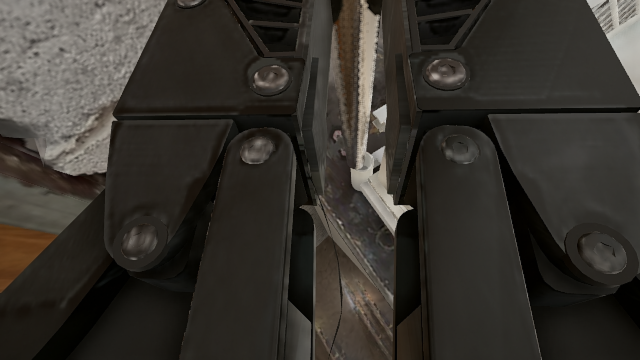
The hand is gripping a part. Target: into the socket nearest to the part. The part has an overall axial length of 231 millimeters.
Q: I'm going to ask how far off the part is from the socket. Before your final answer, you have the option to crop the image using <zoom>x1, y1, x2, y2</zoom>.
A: <zoom>300, 120, 400, 220</zoom>
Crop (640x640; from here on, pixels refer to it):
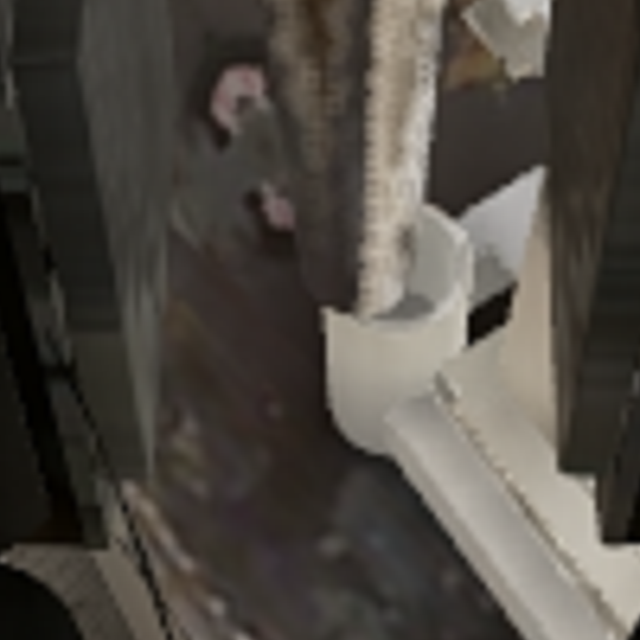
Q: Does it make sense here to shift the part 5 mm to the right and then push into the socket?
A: Not yet. Tilt the part's rear end 11° further from the camera, pivoting on its leading end. Then make that move, and guide it straight in.
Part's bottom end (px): x=357, y=260
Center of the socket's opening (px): x=396, y=265
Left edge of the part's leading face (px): x=299, y=260
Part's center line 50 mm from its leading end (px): x=355, y=167
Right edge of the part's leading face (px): x=415, y=259
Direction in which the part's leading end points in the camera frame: [0.11, 0.15, 0.98]
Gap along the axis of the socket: 2 mm
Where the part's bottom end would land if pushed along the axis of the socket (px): x=357, y=265
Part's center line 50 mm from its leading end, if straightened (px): x=353, y=83
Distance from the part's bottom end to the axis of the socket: 5 mm
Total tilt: 11°
